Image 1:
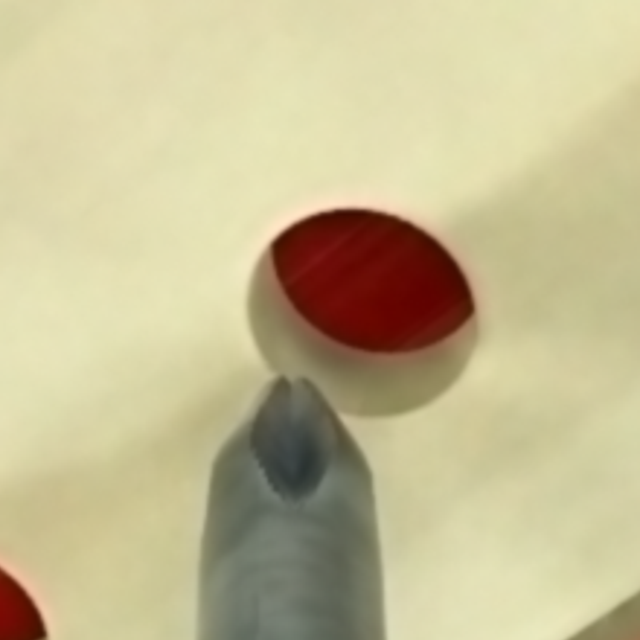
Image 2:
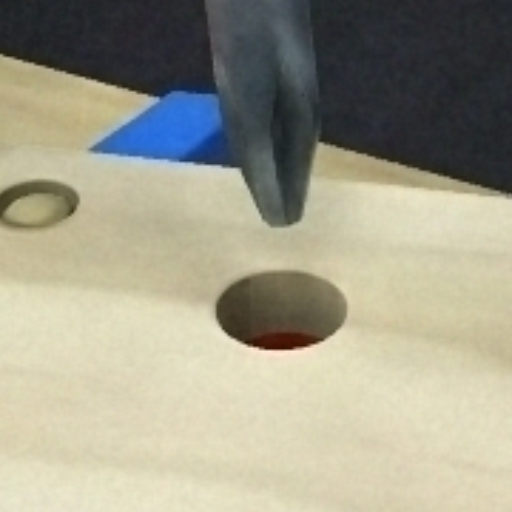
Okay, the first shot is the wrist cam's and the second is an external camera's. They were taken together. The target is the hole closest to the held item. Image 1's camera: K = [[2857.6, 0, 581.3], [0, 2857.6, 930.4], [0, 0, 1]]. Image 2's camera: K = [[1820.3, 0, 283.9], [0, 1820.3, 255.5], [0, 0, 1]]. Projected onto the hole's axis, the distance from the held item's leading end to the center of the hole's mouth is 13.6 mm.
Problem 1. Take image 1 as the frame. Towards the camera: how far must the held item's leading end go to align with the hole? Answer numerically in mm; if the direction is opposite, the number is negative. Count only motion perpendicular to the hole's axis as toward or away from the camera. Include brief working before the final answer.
Image 1: leading end at [289, 403], hole at [361, 317]
Image 2: leading end at [283, 221], hole at [281, 307]
Let g be the gap along the axis, d the offset away from image 1's camera, and s the offset to the right in image 1
s ≈ -2.6 mm
In image 1 it looks 6.2 mm out along the axis: 0.47 g + 0.88 d + 0.01 s = 6.2
In image 2 it looks 9.2 mm out along the axis: 0.79 g + 0.16 d + 0.58 s = 9.2
Solving: g = 13.6 mm, d = -0.2 mm
=> -0.2
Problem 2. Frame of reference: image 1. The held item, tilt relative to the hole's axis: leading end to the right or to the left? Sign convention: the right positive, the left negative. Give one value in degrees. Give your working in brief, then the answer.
Leading end at [289, 403]
20 mm back along its center line: [290, 583]
If it were straight, that would be at [232, 577]
The difference has a component of 57.2 px to the right
At about 18.27 px/mm, that's 57.2 / 18.27 = 3.1 mm
Its tail end leans asin(3.1 / 20) = 9° that way, so its leading end points to the left
=> -9
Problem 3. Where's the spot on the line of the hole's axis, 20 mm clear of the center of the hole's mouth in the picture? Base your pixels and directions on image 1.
[314, 472]
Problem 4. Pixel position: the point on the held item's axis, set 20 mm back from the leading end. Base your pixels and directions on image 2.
[262, 46]
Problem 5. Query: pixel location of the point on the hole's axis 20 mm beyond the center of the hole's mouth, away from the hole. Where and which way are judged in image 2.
[275, 157]
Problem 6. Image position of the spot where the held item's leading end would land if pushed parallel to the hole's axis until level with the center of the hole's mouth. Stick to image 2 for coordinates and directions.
[287, 321]
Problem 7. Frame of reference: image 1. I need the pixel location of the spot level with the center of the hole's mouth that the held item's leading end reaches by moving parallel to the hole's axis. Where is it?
[323, 301]
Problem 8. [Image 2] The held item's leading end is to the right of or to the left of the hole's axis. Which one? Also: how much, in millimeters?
Right, 0.6 mm
